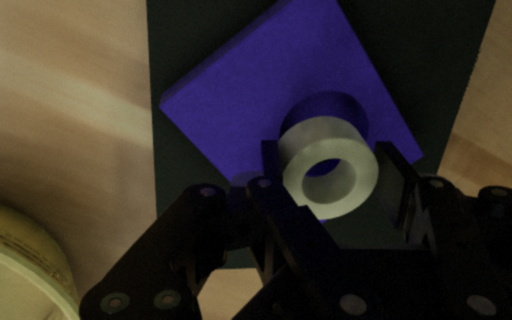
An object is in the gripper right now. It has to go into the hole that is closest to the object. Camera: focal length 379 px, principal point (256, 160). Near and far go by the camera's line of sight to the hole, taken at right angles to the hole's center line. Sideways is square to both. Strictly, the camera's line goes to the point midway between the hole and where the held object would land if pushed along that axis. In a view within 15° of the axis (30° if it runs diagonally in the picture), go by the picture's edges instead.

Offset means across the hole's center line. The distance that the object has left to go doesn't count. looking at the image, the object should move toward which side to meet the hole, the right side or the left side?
the right side

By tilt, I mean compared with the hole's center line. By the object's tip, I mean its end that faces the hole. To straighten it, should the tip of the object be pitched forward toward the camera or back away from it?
The tip should be pitched back away from the camera.

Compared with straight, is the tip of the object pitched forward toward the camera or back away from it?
The tip is pitched forward toward the camera.

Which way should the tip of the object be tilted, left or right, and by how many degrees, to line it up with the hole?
Left, 4 degrees
